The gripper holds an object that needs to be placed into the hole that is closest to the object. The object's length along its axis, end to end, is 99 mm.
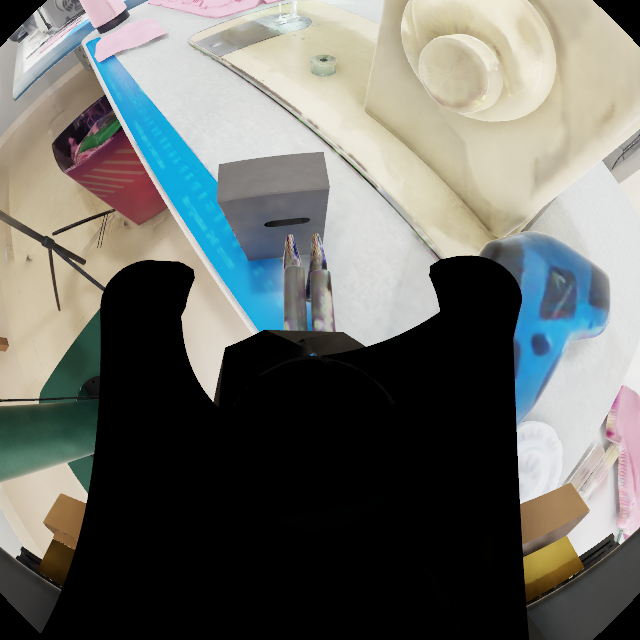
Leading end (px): [302, 234]
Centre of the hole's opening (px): [287, 222]
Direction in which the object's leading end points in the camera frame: [-0.06, -0.94, 0.33]
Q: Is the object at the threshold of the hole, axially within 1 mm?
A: No
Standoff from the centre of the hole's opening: 6 mm
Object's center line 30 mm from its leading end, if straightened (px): [311, 309]
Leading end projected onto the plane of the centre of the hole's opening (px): [301, 220]
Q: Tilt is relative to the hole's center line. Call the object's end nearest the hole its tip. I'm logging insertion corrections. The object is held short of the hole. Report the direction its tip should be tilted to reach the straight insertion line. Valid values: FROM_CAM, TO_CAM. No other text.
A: TO_CAM
